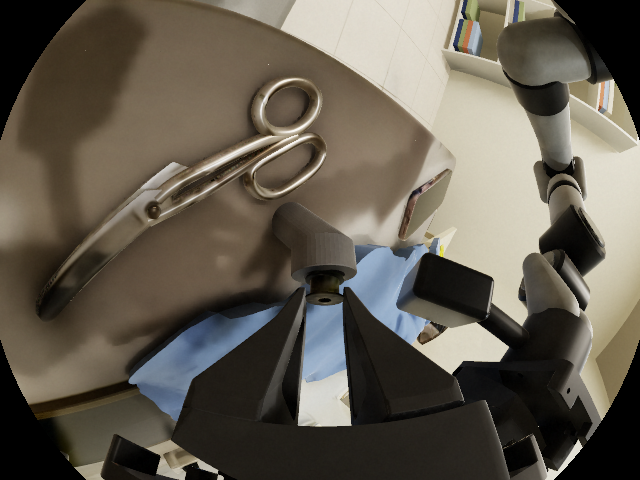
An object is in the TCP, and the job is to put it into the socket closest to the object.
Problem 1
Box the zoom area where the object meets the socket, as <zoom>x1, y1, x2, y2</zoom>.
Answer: <zoom>280, 230, 380, 330</zoom>
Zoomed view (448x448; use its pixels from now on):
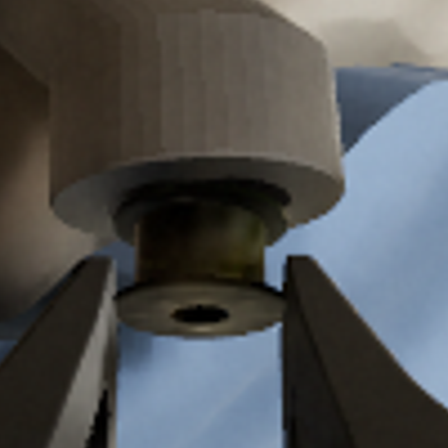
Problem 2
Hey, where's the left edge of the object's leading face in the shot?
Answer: x=114, y=220
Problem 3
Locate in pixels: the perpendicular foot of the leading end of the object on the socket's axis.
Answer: x=199, y=226
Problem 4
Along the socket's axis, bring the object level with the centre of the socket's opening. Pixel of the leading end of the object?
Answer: x=199, y=199
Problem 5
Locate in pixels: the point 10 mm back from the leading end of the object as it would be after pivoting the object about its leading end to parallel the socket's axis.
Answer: x=205, y=303
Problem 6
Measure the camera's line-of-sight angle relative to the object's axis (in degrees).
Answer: 66°
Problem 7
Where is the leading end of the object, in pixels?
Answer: x=200, y=220
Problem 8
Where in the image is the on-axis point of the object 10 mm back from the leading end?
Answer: x=200, y=300
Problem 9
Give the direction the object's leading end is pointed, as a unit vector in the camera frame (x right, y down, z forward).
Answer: [0.01, -0.84, 0.55]
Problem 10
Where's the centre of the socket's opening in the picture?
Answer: x=198, y=206
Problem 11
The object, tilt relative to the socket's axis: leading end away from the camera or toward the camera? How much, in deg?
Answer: away, 7°
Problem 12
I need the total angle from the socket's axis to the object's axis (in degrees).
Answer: 8°
